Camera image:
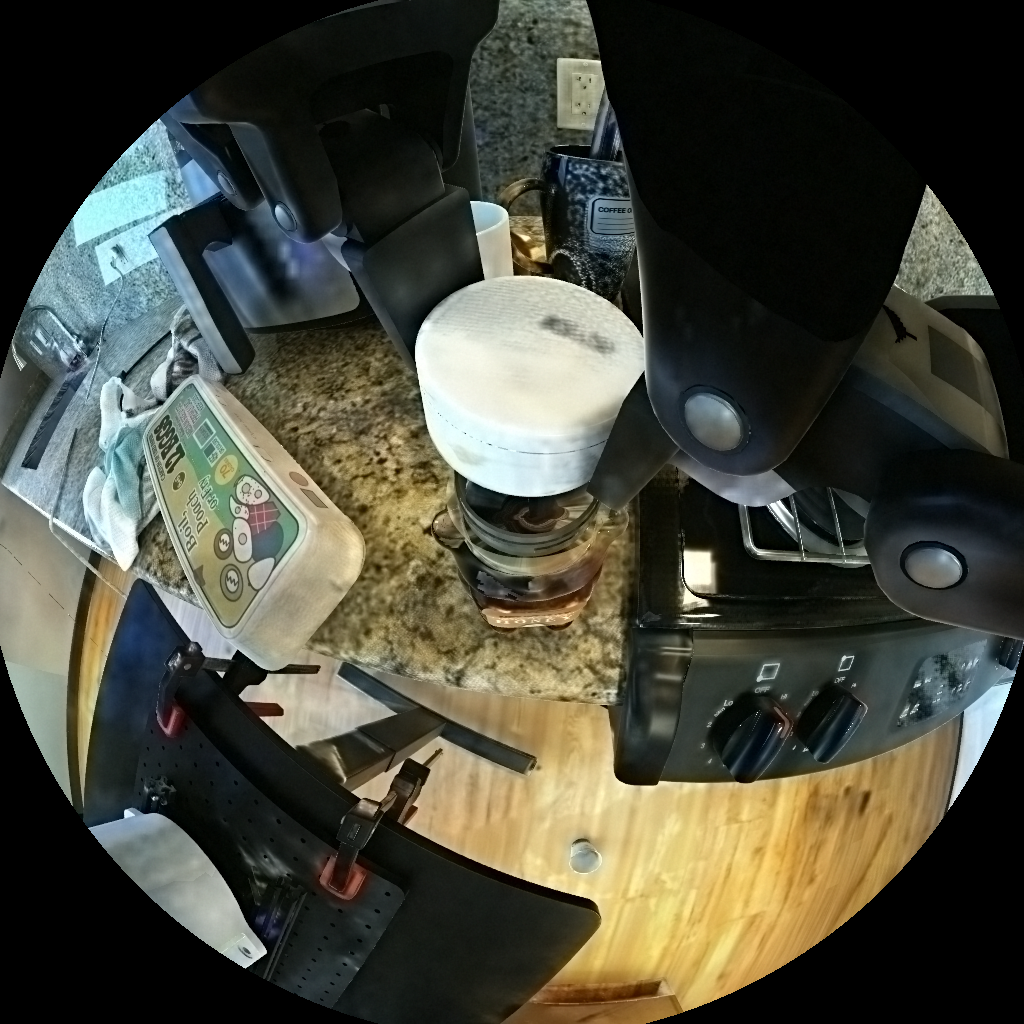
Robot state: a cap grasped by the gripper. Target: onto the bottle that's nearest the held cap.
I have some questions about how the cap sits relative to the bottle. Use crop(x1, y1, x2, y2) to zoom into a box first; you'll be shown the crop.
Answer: crop(330, 270, 680, 620)
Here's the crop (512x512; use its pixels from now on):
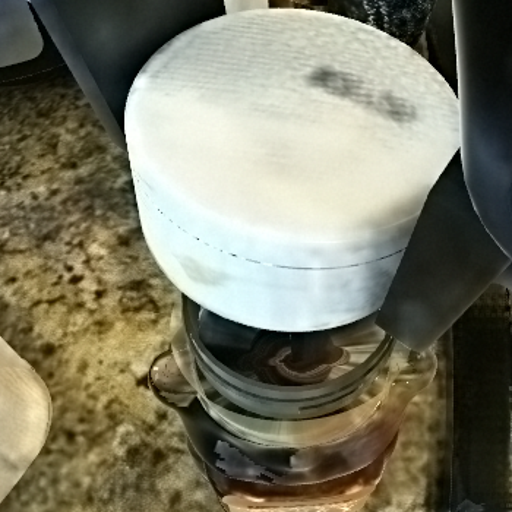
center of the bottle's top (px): (291, 287)
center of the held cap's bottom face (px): (287, 197)
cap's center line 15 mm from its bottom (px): (299, 122)
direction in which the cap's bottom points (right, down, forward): [-0.06, 0.35, 0.93]

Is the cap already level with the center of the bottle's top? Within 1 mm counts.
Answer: no
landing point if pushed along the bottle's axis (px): (288, 243)

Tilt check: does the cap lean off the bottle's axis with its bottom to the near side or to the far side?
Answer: far side

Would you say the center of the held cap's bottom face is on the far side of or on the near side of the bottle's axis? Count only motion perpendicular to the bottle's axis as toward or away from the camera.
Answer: far side

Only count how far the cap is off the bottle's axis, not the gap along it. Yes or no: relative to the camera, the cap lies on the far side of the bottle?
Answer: Yes

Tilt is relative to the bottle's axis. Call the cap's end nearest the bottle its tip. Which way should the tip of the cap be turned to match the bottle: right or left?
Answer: Right

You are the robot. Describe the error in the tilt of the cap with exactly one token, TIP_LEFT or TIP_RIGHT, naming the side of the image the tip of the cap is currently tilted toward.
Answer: TIP_LEFT
